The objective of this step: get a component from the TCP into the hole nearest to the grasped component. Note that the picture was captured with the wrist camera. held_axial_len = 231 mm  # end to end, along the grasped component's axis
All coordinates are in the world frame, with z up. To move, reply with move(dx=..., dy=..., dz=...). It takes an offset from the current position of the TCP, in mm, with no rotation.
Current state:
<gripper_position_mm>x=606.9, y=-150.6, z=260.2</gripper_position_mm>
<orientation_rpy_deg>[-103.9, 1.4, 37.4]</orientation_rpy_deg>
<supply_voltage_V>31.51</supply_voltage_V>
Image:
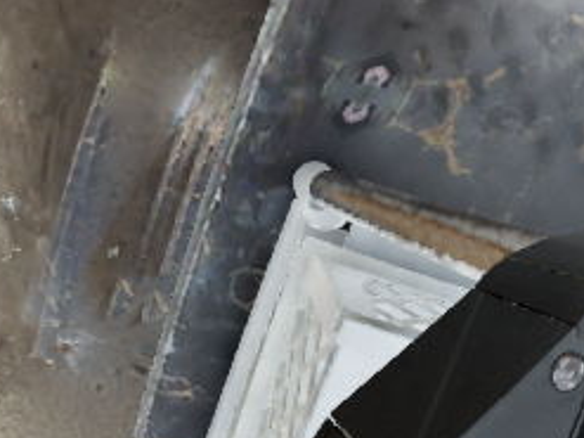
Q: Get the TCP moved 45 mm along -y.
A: move(dx=0.0, dy=-45.0, dz=0.0)
